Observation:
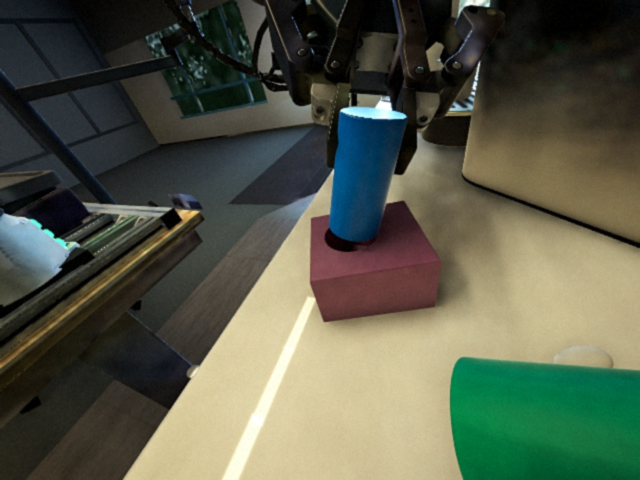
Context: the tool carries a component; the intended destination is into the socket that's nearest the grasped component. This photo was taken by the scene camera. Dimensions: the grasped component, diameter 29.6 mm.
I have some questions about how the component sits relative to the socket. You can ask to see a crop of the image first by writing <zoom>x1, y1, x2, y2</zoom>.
<zoom>240, 70, 450, 280</zoom>
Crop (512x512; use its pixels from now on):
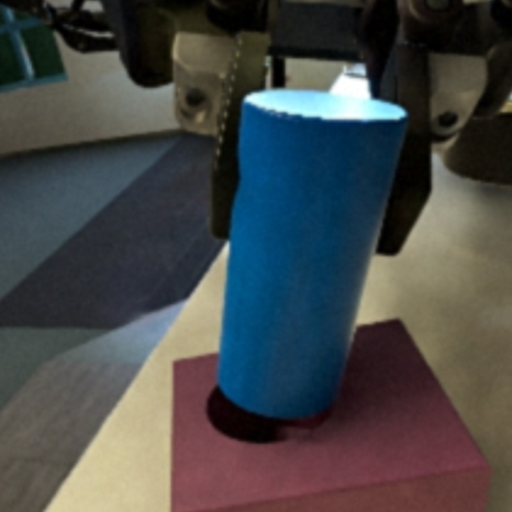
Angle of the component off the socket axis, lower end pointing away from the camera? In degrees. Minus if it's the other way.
-1
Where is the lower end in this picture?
(277, 382)
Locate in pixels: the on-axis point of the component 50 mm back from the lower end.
(314, 166)
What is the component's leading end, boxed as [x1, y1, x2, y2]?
[216, 350, 338, 420]
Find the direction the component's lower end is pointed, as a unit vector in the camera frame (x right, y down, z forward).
[-0.06, 0.79, 0.61]
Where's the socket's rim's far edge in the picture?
(265, 361)
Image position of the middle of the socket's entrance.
(270, 398)
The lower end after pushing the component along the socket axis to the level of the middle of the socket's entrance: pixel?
(280, 402)
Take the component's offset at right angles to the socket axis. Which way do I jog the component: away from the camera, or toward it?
away
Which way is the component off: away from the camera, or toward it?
toward
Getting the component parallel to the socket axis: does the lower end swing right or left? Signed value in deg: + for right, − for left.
15
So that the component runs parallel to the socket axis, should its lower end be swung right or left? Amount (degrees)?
Right, 15 deg
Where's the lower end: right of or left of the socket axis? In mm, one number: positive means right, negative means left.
2.3
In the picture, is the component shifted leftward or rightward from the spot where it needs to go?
It's shifted rightward.
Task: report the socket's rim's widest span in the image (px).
133 px
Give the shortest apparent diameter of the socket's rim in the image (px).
81 px
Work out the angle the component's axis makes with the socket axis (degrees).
15 deg
